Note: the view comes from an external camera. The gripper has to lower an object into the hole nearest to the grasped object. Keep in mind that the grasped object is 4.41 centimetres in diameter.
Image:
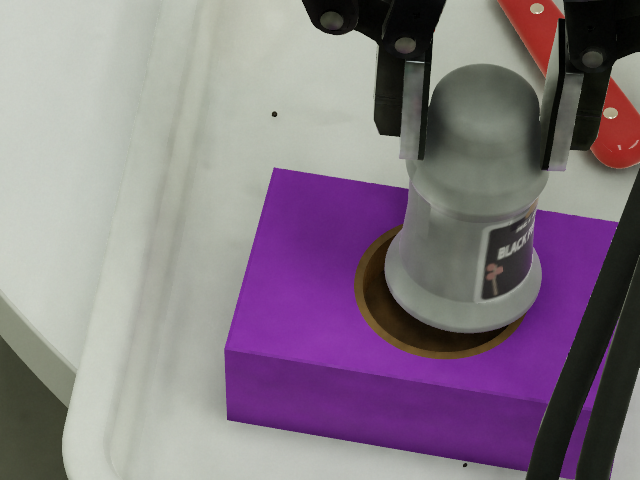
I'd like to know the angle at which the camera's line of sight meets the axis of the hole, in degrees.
37°

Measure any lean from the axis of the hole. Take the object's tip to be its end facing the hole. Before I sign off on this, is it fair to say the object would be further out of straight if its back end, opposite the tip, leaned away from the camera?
Yes

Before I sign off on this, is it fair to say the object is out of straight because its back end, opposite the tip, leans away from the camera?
Yes

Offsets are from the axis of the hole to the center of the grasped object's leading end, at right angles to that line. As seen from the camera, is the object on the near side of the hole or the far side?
far

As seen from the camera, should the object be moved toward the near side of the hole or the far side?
near

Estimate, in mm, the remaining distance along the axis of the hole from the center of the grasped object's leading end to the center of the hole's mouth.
5 mm

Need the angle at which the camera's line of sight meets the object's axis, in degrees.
42°

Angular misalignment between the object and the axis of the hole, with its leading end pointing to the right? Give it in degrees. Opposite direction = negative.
-2

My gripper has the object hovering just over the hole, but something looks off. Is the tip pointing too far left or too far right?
Too far left.

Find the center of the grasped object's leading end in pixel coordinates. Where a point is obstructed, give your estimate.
(462, 275)

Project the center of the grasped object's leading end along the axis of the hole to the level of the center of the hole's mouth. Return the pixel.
(461, 285)

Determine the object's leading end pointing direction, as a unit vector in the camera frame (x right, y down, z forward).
[-0.04, 0.67, 0.74]

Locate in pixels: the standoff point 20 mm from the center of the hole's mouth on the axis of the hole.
(445, 243)

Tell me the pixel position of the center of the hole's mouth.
(442, 286)

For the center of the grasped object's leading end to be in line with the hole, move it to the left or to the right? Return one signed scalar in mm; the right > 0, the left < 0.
-5

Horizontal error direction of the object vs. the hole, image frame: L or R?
R

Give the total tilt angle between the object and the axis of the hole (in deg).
5°
